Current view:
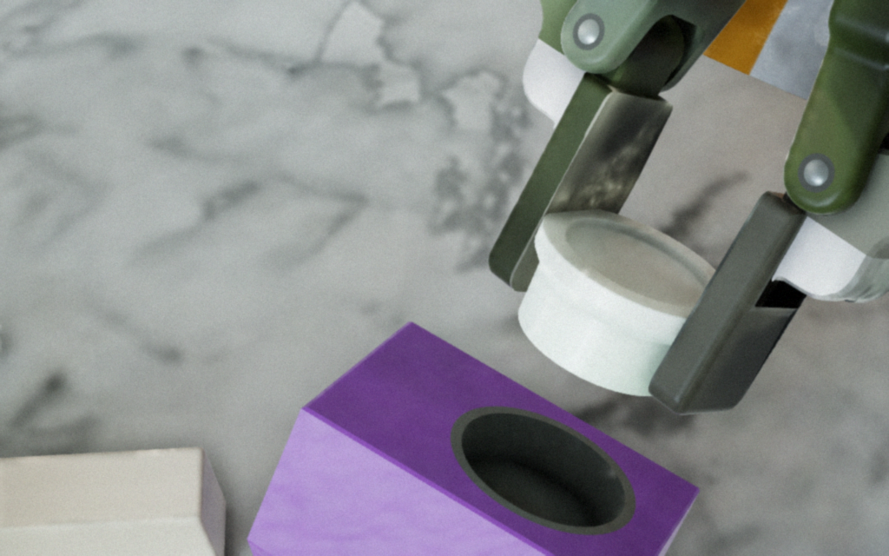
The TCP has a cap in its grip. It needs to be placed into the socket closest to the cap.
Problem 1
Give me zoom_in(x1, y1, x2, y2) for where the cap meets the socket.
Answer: zoom_in(330, 96, 790, 556)
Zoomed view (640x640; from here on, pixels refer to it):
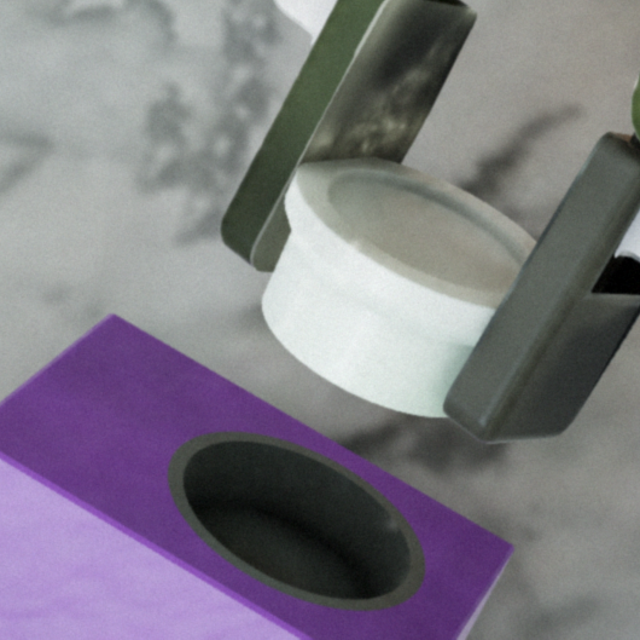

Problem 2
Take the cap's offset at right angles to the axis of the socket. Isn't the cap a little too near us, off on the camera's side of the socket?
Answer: No

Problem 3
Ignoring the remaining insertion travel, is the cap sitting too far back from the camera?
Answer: Yes.

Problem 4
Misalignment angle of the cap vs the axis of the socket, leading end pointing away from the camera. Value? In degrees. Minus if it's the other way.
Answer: -2

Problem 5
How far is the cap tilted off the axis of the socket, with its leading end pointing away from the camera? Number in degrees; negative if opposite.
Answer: -2
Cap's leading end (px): (372, 347)
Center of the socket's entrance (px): (297, 517)
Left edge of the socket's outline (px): (187, 462)
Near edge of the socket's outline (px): (268, 576)
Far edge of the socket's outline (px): (323, 464)
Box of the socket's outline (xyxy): [183, 441, 409, 598]
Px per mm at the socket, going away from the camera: 4.2
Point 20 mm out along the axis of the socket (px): (362, 386)
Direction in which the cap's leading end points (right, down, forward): [-0.37, 0.84, 0.41]
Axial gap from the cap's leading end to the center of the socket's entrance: 22.4 mm
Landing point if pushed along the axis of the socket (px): (299, 493)
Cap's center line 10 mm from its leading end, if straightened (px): (405, 278)
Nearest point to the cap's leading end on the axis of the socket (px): (371, 369)
